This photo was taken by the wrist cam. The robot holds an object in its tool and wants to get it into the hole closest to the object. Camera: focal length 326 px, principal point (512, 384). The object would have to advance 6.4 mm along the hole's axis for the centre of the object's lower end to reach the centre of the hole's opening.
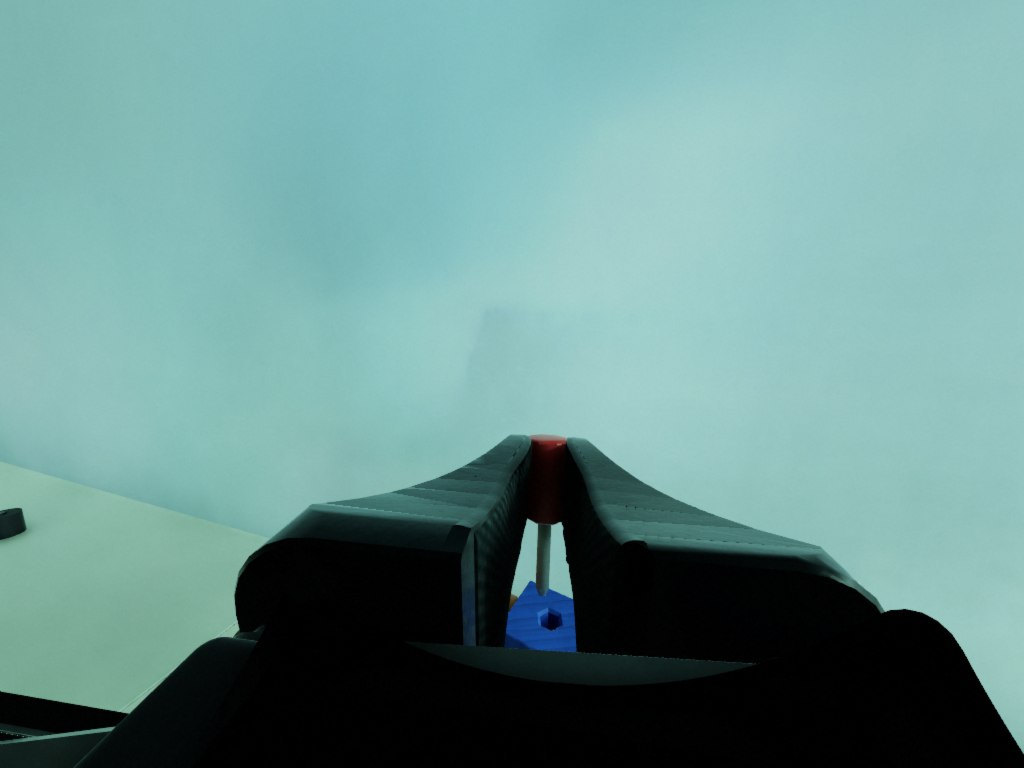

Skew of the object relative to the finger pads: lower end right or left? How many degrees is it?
Left, 0.1°
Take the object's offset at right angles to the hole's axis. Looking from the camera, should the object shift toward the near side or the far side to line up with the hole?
Near side
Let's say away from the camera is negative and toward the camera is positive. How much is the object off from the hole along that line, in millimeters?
-1.6 mm
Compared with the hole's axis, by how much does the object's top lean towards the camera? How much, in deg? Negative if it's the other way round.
-8.5
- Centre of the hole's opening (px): (550, 618)
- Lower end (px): (541, 594)
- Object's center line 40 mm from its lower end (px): (546, 463)
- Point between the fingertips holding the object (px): (547, 465)
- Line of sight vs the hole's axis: 45.3°
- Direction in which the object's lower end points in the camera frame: [-0.04, 1.00, 0.01]
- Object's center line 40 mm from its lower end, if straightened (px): (547, 470)
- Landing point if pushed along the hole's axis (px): (541, 613)
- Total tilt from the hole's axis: 8.6°
